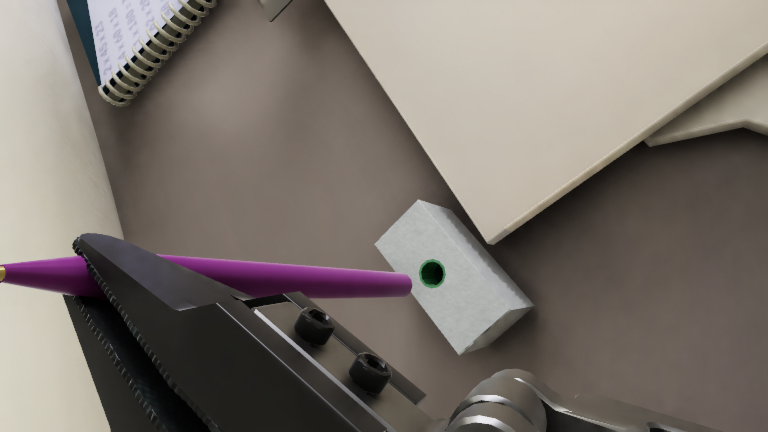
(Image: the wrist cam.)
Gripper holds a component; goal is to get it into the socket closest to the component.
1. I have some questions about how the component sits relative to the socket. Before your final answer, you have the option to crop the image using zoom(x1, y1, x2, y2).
zoom(330, 230, 480, 380)
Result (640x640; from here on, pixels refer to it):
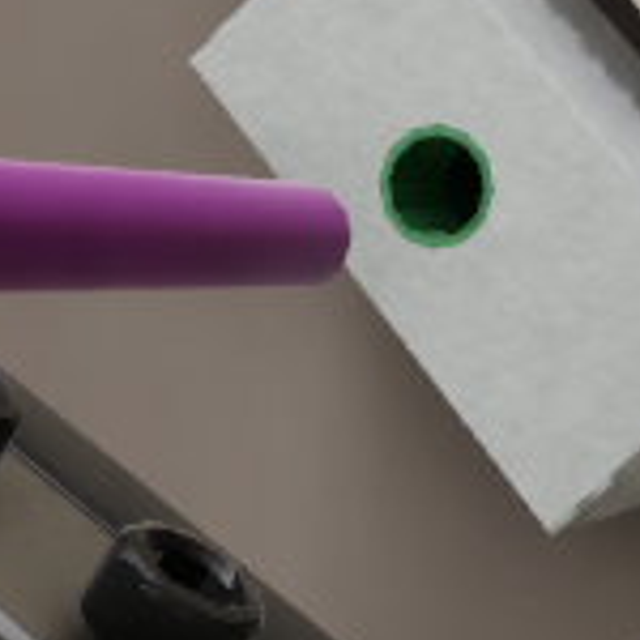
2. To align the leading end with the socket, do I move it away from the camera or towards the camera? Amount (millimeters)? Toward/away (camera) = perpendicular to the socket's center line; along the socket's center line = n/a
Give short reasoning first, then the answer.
Leading end at (304, 235), socket at (435, 186)
Gap along the axis ≈ 30.4 mm
Pushed straight in, it lands at (453, 232)
Its miss has a component of 17.2 px towards the camera
Scale that way ≈ 9.82 px/mm
Offset = 17.2 / 9.82 = 1.8 mm
Answer: Away, 1.8 mm
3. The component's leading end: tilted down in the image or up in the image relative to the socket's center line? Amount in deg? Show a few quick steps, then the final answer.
Leading end at (304, 235)
30 mm back along its center line: (111, 230)
If it were straight, that would be at (108, 239)
The difference has a component of 9.5 px up in the image
At about 14.43 px/mm, that's 9.5 / 14.43 = 0.7 mm
Its back end leans asin(0.7 / 30) = 1° that way, so its leading end points down in the image
Answer: Down, 1°
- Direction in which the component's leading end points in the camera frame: [0.48, 0.13, 0.87]
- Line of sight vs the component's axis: 27°
